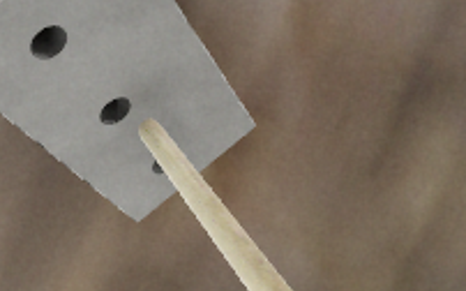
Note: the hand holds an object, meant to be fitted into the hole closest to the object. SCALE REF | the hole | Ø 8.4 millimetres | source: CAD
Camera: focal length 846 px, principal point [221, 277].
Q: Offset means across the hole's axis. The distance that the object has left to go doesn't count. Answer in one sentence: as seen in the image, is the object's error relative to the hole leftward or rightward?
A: Its error is rightward.
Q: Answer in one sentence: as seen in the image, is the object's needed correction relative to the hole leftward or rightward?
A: Its needed correction is leftward.
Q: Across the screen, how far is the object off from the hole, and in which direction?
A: 3.8 mm to the right
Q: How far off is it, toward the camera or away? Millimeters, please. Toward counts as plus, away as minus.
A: -2.3 mm
